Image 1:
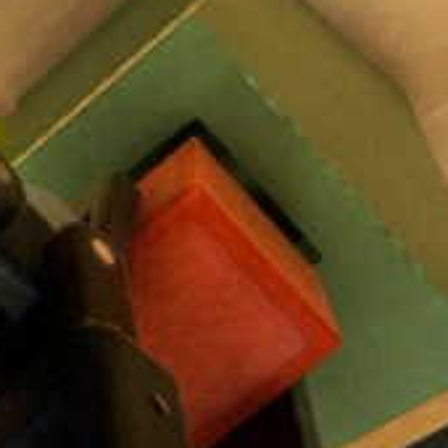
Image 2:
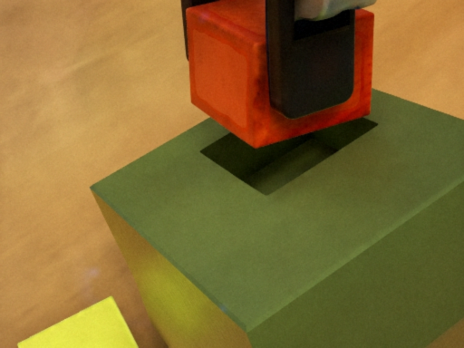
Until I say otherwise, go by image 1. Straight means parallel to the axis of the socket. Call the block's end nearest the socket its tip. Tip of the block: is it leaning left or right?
Left.
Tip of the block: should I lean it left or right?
Right.
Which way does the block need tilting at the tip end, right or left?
Right
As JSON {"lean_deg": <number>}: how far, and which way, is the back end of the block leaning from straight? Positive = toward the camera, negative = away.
{"lean_deg": 12}
